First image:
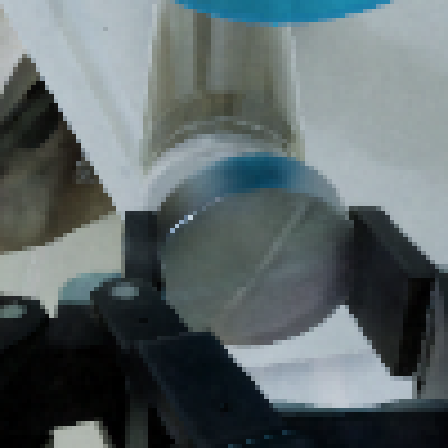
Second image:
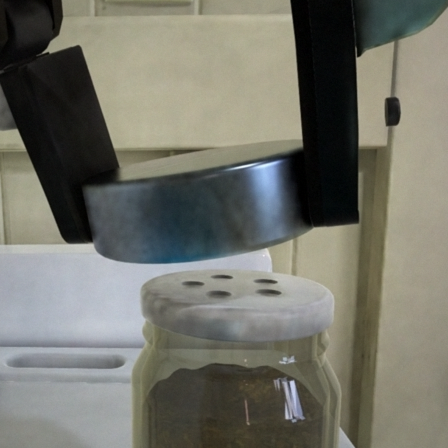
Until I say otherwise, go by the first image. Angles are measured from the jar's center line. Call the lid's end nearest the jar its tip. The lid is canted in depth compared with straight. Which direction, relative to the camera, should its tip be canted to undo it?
Toward the camera

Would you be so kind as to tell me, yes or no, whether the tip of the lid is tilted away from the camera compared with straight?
Yes

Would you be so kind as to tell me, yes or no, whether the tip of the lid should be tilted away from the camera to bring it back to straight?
No

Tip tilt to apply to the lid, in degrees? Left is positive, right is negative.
-7°

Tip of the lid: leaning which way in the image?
Left

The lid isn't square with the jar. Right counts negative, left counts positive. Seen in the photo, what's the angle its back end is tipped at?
-7°

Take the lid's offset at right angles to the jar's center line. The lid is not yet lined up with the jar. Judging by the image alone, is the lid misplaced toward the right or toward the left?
Toward the right

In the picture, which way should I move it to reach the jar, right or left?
left

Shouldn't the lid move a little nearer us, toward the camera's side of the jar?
No

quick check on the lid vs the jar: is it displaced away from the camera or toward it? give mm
toward the camera, 2.7 mm
